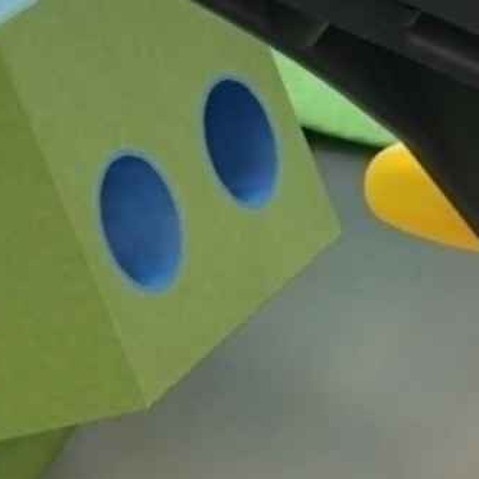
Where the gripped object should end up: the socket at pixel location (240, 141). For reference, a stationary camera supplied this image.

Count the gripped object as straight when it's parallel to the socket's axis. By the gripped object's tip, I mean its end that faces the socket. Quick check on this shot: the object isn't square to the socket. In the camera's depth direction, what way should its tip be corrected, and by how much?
Away from the camera, 5°
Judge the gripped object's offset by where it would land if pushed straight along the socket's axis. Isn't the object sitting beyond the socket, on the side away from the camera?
Yes
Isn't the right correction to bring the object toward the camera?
Yes
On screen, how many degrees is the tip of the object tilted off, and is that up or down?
16°, up
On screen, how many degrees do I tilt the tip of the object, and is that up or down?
16°, down
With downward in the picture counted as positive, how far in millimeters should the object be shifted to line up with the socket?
-11 mm
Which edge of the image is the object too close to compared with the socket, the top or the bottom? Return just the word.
bottom
